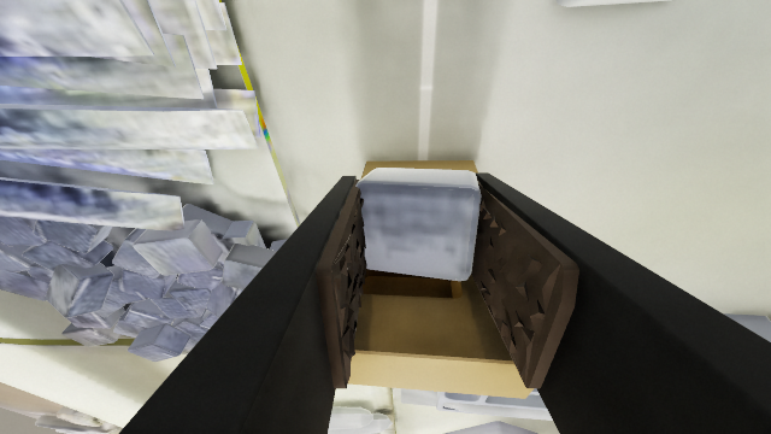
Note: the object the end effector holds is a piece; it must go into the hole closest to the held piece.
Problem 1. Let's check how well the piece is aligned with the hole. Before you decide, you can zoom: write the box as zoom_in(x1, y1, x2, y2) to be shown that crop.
zoom_in(270, 90, 530, 350)
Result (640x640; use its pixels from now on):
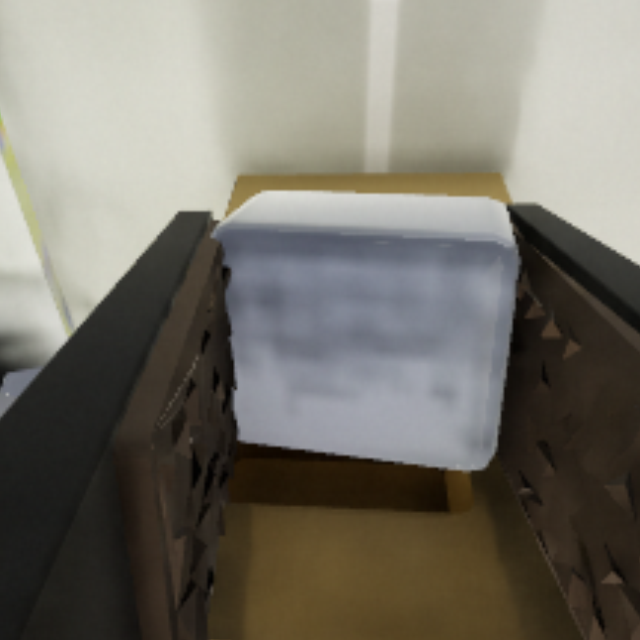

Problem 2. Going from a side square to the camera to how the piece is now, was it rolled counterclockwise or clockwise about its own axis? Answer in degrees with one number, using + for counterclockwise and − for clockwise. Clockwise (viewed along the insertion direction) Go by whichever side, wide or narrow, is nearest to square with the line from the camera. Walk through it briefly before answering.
Across its leading end, its midline runs from (245, 407) to (486, 435)
Square to the camera, that would run from (241, 415) to (484, 426)
So it's rolled about 7° clockwise
Answer: -7

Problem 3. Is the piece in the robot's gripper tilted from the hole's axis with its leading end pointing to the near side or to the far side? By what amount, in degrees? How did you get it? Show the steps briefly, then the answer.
If it were straight, the piece would be seen about 41° from end-on
It's seen about 57° from end-on
Its tail end leans 57 - 41 = 16° to the far side, so its leading end points to the near side
Answer: Near side, 16°

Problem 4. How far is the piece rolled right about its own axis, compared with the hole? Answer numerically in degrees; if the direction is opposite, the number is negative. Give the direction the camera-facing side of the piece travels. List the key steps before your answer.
Across its leading end, its midline runs from (245, 407) to (486, 435)
Matched to the hole, that would run from (240, 416) to (484, 425)
So it's rolled about 9° left
Answer: -9

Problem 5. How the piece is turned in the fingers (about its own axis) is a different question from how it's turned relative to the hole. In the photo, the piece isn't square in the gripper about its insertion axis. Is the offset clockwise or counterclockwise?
Clockwise

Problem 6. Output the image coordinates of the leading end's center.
(360, 421)

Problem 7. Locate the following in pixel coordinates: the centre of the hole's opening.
(334, 443)

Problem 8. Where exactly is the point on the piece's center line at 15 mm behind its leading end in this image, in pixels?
(363, 313)

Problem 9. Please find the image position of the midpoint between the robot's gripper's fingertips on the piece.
(355, 311)

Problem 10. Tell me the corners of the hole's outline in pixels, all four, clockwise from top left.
(220, 386), (456, 392), (476, 514), (193, 501)

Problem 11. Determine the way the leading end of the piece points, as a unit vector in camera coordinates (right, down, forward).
[0.03, 0.92, 0.40]

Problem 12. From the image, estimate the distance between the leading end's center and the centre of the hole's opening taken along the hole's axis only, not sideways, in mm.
4.6 mm

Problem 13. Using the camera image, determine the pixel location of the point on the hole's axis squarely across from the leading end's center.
(333, 420)

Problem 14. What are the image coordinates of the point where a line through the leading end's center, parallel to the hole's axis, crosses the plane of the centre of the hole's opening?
(359, 444)
